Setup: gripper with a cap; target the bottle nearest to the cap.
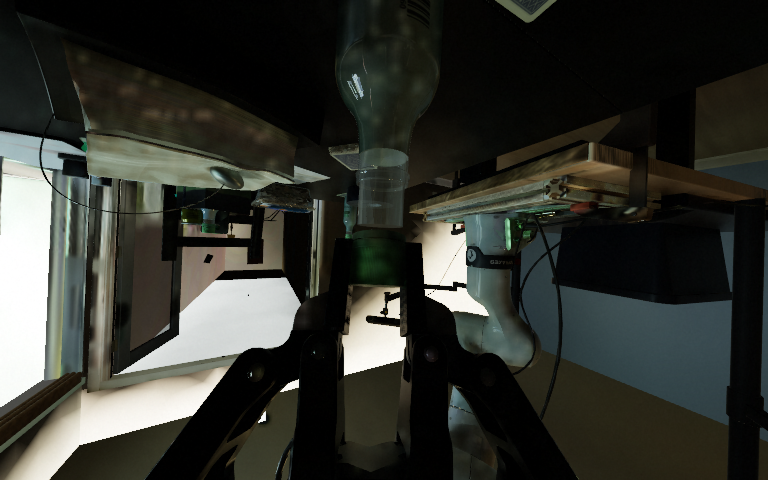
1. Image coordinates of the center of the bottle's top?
(380, 226)

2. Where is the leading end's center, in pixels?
(379, 237)

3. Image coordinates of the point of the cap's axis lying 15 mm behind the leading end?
(377, 269)

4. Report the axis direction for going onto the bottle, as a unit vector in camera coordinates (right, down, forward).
[0.05, -1.00, 0.01]

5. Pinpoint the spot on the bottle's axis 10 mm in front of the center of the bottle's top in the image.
(379, 247)

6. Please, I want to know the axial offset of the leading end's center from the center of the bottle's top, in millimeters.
5.0

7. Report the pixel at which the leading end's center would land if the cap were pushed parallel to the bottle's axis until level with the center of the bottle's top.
(379, 226)

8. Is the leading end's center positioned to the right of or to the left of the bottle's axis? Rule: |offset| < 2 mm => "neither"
neither

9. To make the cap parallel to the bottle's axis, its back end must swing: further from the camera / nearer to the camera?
further

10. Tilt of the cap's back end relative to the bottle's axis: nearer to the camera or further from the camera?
nearer

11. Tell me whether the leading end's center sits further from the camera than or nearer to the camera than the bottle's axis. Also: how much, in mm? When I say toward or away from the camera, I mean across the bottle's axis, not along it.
Hard to tell from this view: somewhere between 8.0 mm nearer and 18.0 mm further. A closer look or another angle would help.
